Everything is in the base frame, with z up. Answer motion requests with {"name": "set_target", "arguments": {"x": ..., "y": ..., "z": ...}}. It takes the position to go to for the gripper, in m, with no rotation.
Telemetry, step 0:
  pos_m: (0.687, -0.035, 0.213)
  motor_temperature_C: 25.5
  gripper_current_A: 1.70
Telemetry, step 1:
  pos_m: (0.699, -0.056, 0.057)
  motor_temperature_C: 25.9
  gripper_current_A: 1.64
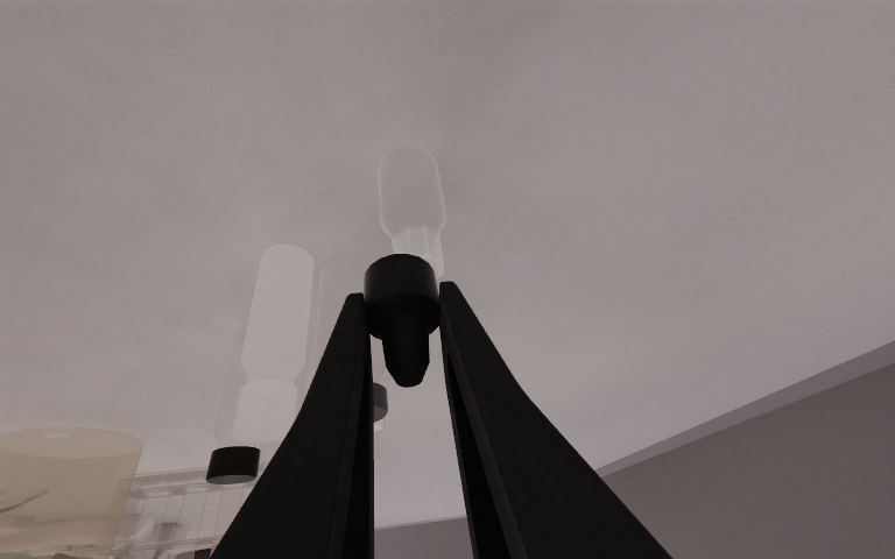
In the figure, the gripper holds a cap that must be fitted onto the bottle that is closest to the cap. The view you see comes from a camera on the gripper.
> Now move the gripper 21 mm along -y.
{"name": "set_target", "arguments": {"x": 0.699, "y": -0.077, "z": 0.057}}

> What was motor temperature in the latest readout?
25.9 C

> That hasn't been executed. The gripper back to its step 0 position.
{"name": "set_target", "arguments": {"x": 0.687, "y": -0.035, "z": 0.213}}
